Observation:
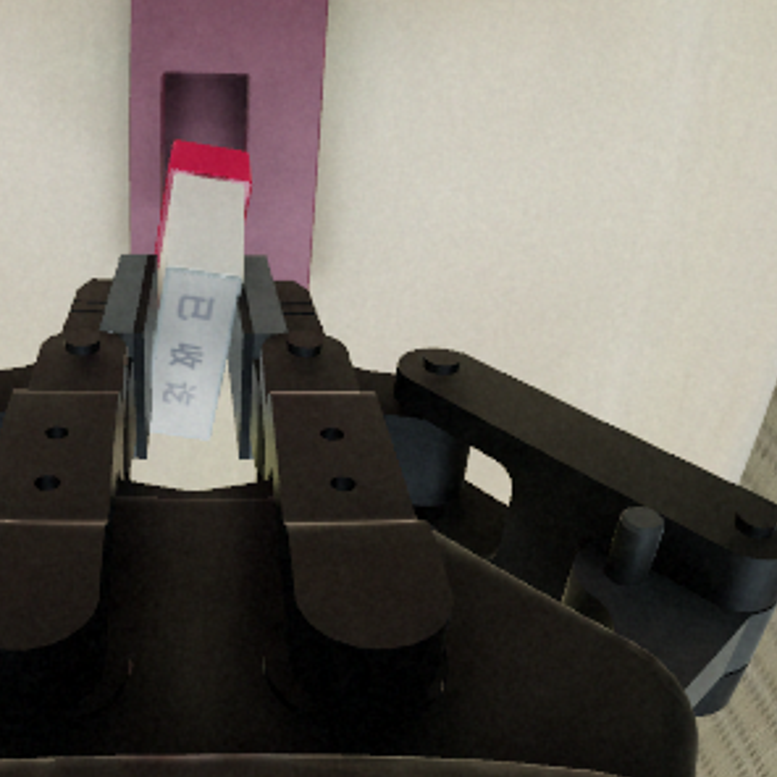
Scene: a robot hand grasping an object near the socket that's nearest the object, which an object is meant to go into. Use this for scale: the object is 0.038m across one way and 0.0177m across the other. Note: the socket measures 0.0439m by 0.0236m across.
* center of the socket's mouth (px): [203, 152]
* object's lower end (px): [198, 221]
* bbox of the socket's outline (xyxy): [159, 71, 250, 228]
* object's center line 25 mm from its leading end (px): [195, 263]
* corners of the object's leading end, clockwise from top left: [174, 138], [249, 151], [220, 298], [149, 286]
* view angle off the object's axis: 21°
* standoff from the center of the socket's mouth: 33.3 mm
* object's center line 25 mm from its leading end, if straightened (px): [195, 264]
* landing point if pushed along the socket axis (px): [200, 177]
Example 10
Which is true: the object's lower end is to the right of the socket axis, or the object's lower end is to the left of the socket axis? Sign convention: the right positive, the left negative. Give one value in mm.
-0.4
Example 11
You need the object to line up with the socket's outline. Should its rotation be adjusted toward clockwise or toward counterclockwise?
It should be adjusted toward counterclockwise.
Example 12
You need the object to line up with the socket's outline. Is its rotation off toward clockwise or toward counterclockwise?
It's off toward clockwise.
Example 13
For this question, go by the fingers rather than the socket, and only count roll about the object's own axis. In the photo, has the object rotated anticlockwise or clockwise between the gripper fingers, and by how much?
It has rotated 9° clockwise between the fingers.
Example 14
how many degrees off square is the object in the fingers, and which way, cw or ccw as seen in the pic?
9° cw
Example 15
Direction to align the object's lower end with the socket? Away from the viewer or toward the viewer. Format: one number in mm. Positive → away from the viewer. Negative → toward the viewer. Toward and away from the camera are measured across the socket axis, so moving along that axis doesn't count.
-7.2
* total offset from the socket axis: 7.2 mm
